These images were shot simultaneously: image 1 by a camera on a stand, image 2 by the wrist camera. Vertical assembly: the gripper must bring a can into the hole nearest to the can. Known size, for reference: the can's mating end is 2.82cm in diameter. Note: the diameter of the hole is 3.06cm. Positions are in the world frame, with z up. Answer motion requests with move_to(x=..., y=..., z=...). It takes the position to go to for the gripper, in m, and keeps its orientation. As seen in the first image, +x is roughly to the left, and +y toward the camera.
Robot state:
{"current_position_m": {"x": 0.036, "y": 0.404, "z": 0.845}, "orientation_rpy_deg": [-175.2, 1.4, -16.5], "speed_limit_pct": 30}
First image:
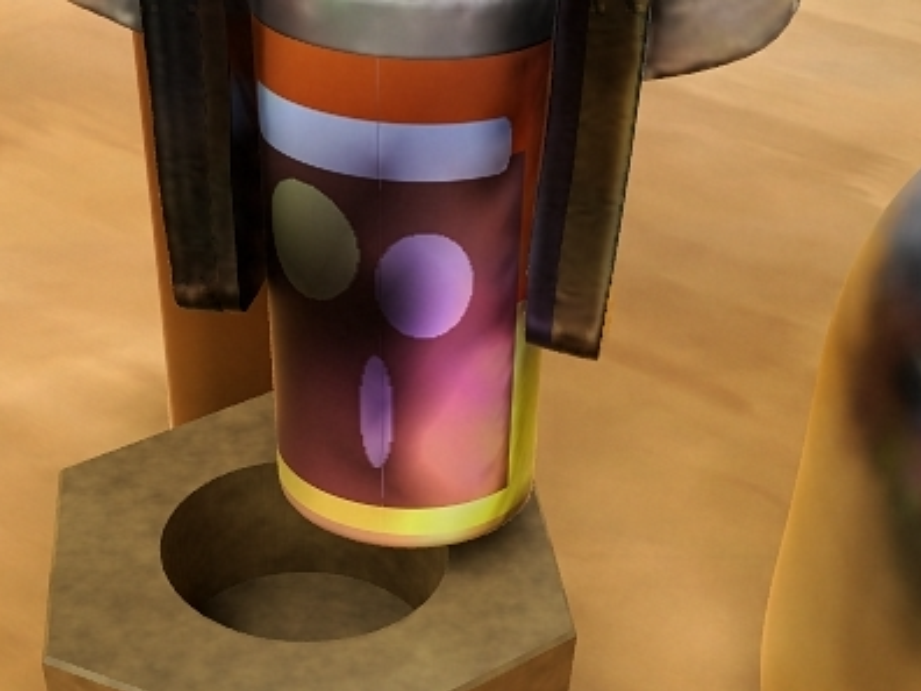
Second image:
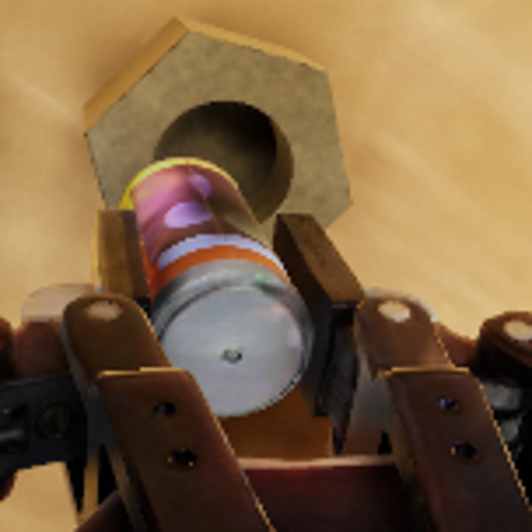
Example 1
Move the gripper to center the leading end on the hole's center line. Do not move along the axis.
move_to(x=0.047, y=0.411, z=0.845)
